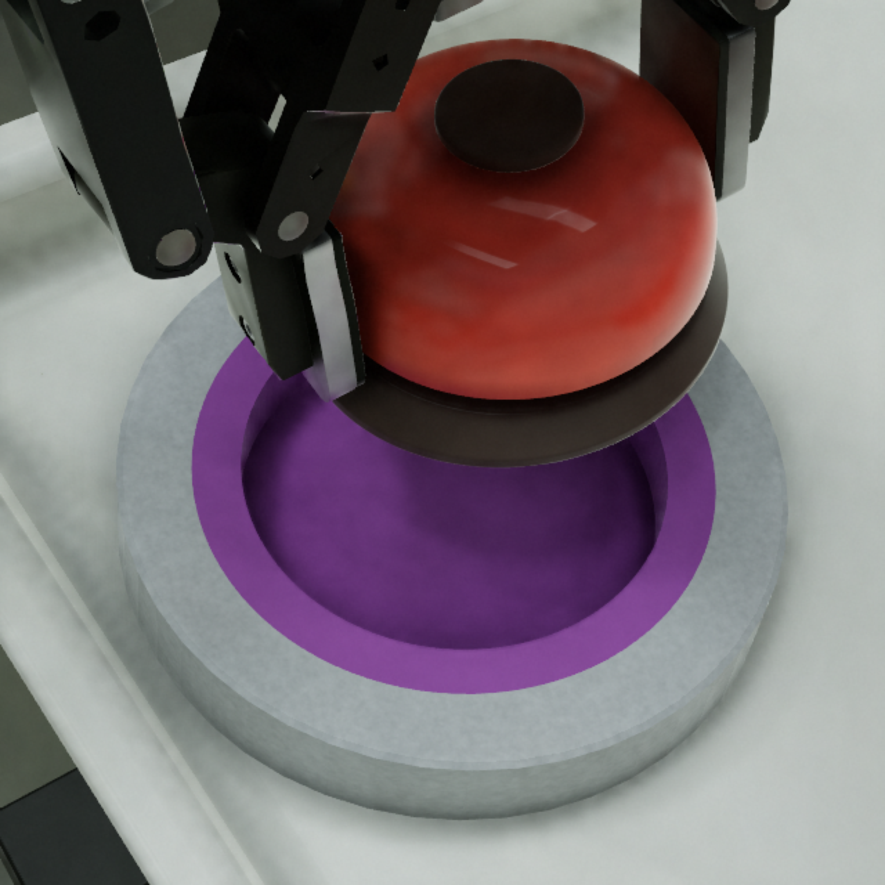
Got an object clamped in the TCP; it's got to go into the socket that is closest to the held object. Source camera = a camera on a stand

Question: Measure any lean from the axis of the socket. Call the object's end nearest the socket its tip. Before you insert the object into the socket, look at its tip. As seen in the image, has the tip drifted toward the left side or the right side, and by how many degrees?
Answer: The right side, 8 degrees
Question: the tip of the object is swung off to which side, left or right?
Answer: right
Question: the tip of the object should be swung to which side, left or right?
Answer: left
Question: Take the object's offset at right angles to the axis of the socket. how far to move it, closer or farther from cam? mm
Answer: closer, 15.5 mm
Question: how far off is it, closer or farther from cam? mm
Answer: farther, 15.5 mm
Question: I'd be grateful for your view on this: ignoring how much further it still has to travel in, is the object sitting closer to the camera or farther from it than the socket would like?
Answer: farther
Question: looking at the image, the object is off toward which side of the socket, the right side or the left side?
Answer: the right side
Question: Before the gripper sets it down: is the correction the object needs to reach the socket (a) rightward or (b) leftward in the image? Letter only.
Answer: b
